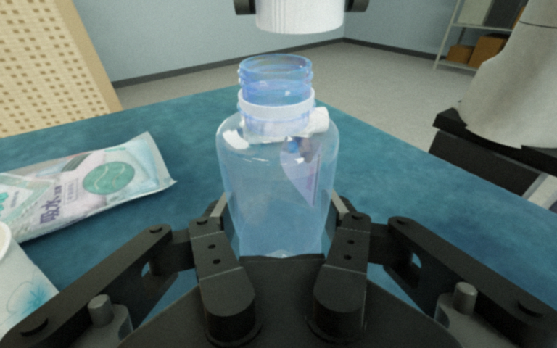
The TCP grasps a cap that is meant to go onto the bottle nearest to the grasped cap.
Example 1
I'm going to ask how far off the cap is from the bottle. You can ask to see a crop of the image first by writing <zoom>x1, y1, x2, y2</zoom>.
<zoom>200, 0, 380, 180</zoom>
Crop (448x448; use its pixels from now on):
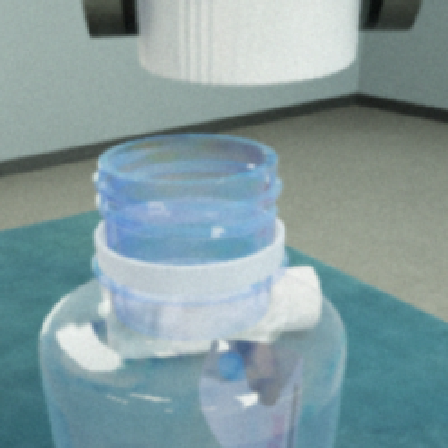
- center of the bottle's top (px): (187,155)
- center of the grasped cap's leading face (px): (246,57)
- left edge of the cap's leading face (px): (140,59)
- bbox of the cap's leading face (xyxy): [140, 34, 354, 86]
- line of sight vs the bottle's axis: 75.7 degrees
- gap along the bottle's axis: 0.0119 m
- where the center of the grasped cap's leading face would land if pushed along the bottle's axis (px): (243,143)
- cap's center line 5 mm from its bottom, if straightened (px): (247,16)

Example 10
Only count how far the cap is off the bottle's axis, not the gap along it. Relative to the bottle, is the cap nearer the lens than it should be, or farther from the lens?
Farther

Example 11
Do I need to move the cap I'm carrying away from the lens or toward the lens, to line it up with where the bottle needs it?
I need to move it toward the lens.

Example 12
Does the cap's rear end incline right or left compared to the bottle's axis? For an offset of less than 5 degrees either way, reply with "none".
none

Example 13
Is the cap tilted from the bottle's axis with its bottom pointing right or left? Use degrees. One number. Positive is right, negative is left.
0.3

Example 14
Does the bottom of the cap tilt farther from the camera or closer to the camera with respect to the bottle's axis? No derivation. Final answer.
farther
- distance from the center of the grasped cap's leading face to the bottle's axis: 0.0110 m
